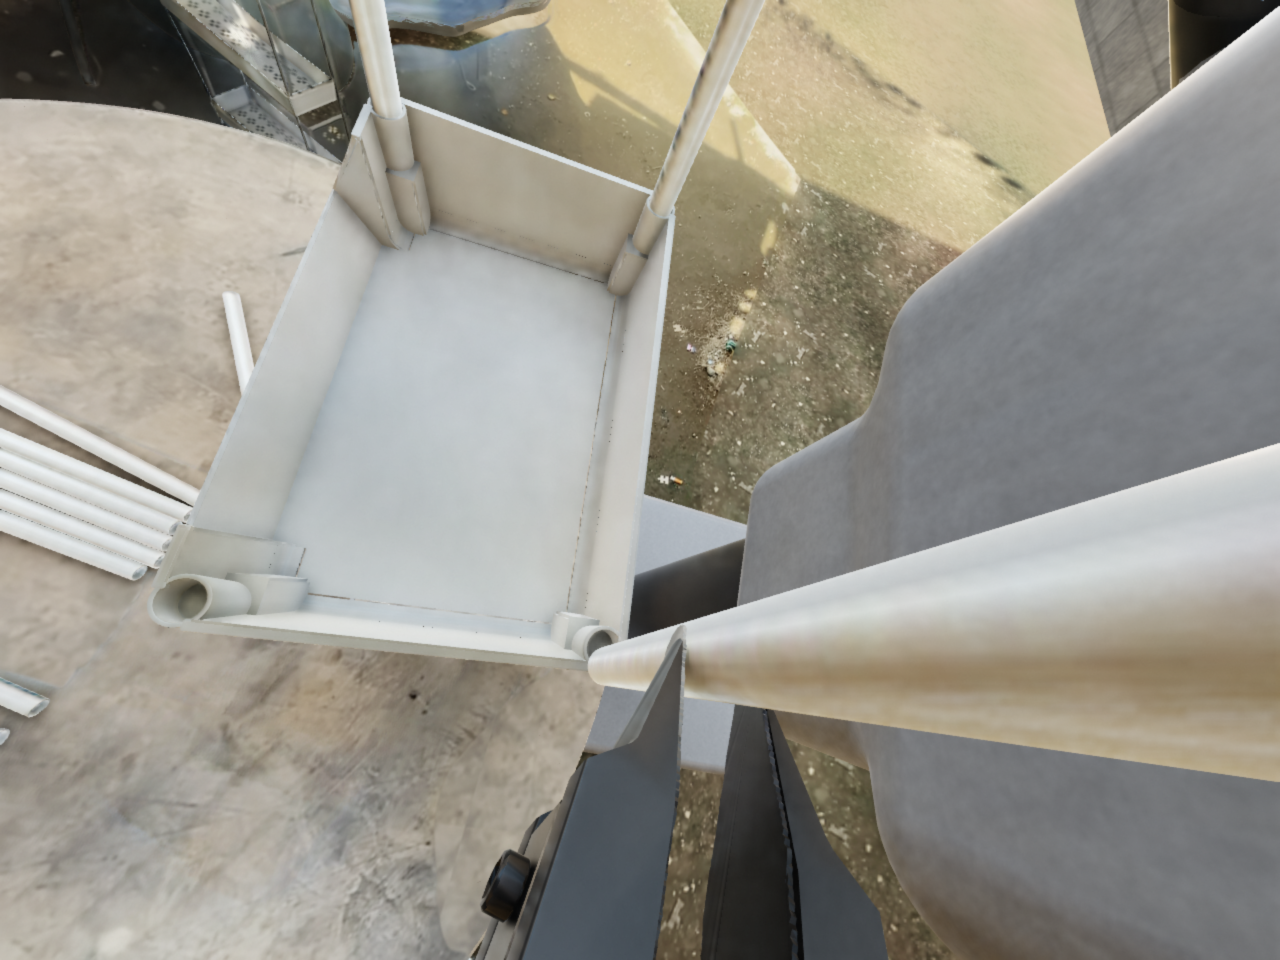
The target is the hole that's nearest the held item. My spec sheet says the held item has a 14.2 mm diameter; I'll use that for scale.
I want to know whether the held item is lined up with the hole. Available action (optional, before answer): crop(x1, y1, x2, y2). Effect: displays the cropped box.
crop(540, 610, 650, 720)
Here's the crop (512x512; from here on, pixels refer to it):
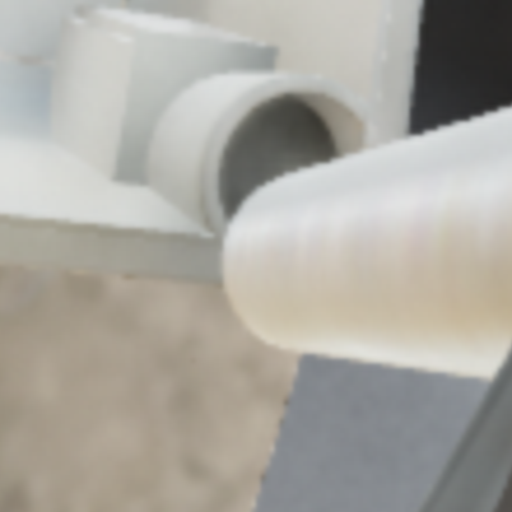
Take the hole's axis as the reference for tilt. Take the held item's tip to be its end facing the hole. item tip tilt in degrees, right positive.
4
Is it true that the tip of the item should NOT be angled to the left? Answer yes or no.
no
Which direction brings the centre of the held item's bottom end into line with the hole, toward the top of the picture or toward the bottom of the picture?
Up
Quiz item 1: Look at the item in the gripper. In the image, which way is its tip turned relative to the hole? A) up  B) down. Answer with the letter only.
B
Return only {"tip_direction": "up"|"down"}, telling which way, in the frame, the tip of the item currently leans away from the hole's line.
{"tip_direction": "down"}
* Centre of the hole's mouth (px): (298, 178)
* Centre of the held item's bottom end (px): (303, 260)
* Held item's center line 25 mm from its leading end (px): (359, 256)
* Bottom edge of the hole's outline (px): (297, 265)
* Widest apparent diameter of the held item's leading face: 179 px
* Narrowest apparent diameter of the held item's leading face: 163 px
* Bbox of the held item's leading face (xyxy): [220, 172, 385, 351]
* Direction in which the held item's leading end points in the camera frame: [-0.23, 0.37, 0.90]
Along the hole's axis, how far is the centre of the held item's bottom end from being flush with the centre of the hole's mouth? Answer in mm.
Unclear when looking along the axis: probably 0 to 22 mm. A side view would help.
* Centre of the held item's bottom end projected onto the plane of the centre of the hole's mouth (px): (273, 250)
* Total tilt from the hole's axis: 6°
